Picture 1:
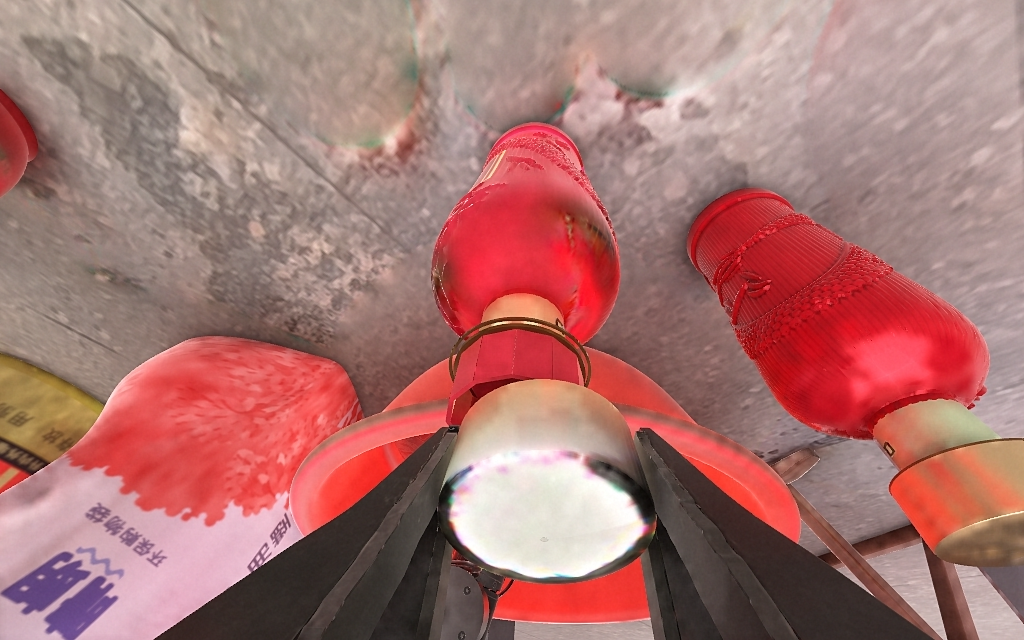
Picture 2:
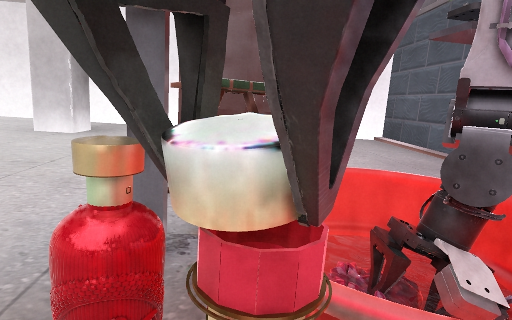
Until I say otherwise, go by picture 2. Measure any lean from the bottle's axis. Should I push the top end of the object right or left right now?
Right
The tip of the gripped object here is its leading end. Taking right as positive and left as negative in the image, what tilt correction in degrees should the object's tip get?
-5°
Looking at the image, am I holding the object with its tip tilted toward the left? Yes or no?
No
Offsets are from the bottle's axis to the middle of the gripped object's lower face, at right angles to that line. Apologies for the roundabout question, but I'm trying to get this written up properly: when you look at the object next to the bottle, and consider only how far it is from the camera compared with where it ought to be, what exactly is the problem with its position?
It's too far from the camera
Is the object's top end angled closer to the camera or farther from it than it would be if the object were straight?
It's angled closer to the camera.
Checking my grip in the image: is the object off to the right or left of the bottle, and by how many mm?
Left, 6.5 mm
